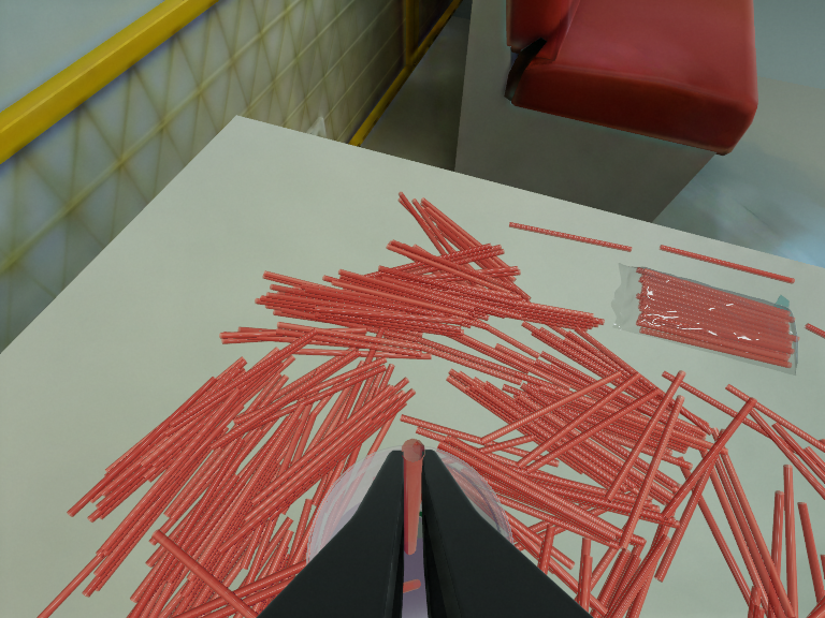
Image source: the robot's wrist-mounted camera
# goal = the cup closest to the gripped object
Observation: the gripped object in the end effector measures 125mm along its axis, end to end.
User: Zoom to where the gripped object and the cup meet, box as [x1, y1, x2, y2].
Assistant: [240, 288, 570, 618]
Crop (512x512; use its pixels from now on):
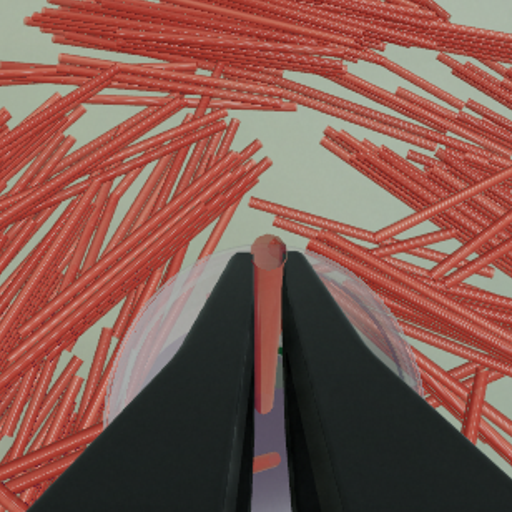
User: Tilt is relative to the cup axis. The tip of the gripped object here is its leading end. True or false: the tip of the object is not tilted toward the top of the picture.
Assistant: True
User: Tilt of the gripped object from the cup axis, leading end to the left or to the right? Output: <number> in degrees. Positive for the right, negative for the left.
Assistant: 0
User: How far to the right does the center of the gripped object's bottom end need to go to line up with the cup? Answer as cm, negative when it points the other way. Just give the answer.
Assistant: +0.1
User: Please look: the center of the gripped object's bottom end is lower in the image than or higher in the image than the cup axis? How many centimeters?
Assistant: 0.0 cm
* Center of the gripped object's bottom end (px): [263, 403]
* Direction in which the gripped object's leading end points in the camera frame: [-0.01, 0.60, 0.80]
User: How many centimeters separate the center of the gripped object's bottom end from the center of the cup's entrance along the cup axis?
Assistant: Unclear when looking along the axis: about 0 to 0.5 cm. A look from the side would help.
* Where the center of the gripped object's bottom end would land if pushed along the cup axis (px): [263, 404]
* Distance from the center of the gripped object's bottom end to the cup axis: 0.1 cm
